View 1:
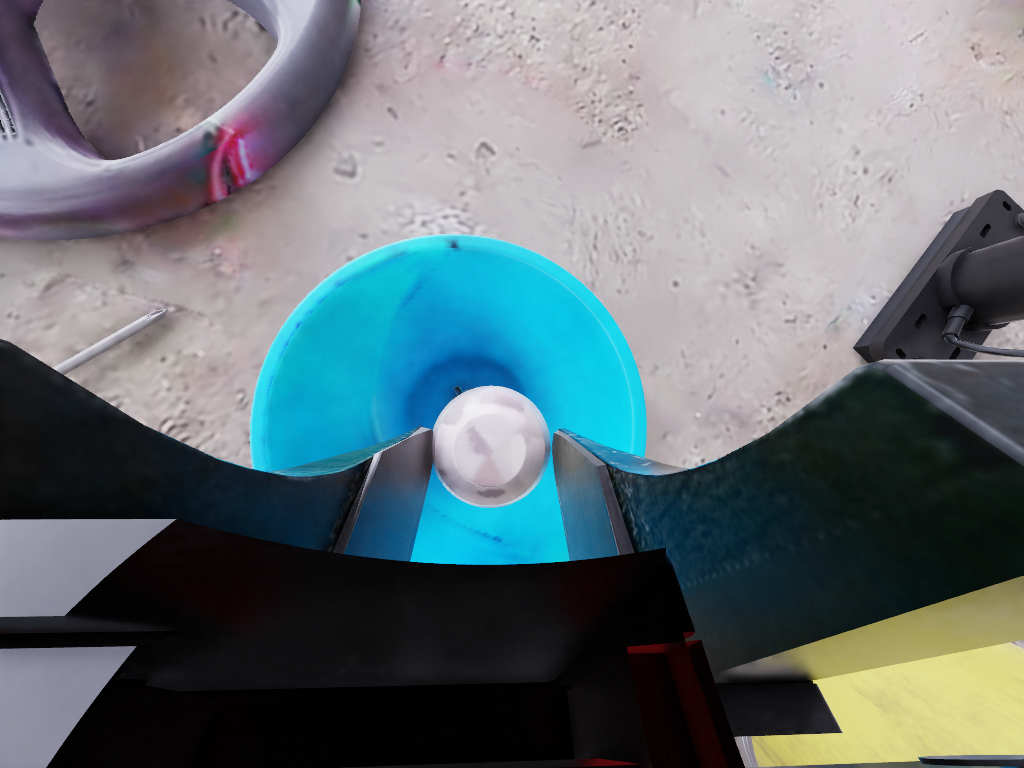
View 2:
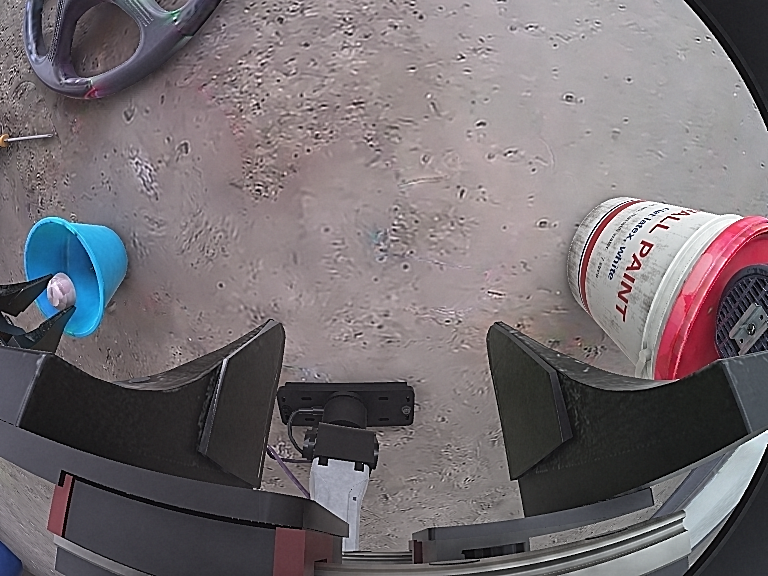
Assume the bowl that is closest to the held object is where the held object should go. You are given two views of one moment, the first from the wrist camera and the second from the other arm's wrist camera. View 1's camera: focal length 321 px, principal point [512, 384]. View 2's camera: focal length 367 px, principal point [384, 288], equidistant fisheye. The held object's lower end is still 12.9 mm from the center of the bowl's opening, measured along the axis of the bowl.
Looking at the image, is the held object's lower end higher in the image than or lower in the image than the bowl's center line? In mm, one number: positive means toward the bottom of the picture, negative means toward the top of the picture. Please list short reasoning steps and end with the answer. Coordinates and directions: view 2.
Leading end at [64, 291], bowl at [66, 276]
Gap along the axis ≈ 12.9 mm
Pushed straight in, it lands at [70, 287]
Its miss has a component of 11.6 px toward the bottom of the picture
Scale that way ≈ 0.74 px/mm
Offset = 11.6 / 0.74 = 15.7 mm
So: 15.7
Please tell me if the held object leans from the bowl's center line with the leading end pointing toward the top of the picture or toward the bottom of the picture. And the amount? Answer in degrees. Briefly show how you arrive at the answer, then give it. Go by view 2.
Leading end at [64, 291]
20 mm back along its center line: [54, 296]
If it were straight, that would be at [54, 297]
The difference has a component of 1.2 px toward the top of the picture
At about 0.78 px/mm, that's 1.2 / 0.78 = 1.5 mm
Its rear end leans asin(1.5 / 20) = 4° that way, so its leading end points toward the bottom of the picture
So: down, 4 degrees
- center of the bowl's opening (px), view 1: [462, 421]
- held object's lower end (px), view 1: [491, 445]
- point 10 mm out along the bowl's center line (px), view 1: [461, 422]
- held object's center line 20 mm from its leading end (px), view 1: [489, 449]
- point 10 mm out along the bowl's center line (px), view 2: [61, 279]
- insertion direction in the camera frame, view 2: [-0.02, -0.36, 0.93]
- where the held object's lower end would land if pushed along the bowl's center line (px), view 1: [489, 442]
